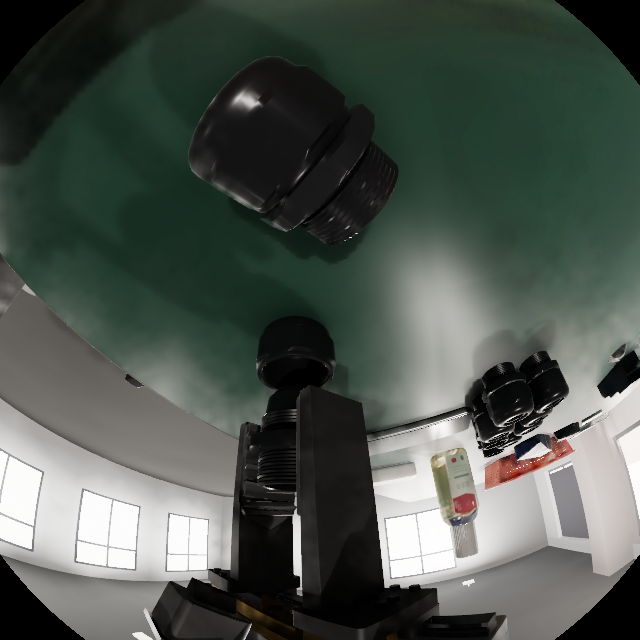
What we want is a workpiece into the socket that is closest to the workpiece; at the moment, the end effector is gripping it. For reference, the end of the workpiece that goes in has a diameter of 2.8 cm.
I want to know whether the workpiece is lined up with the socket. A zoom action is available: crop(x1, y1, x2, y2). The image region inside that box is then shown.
crop(210, 330, 400, 520)
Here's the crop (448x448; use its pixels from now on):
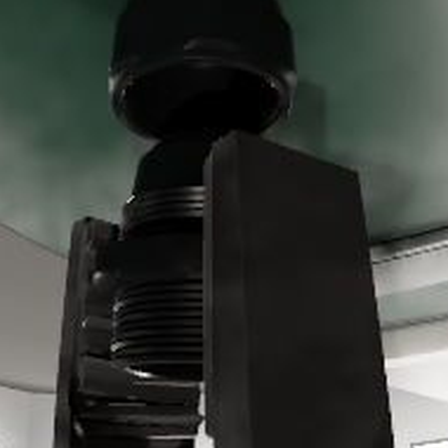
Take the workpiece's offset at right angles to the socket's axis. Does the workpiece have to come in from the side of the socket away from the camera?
Yes
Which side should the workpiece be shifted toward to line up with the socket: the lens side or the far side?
the lens side
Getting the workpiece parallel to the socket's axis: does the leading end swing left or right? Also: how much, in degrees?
left, 1°
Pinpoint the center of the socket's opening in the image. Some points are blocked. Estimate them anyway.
(201, 109)
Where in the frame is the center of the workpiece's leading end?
(205, 151)
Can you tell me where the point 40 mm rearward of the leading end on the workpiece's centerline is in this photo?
(203, 343)
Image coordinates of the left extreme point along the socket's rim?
(122, 108)
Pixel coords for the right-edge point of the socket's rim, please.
(280, 108)
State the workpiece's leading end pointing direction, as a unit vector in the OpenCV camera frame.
[-0.03, -0.74, 0.67]
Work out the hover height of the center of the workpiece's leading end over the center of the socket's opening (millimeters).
8.3 mm
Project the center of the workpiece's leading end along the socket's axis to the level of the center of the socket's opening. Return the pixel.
(205, 116)
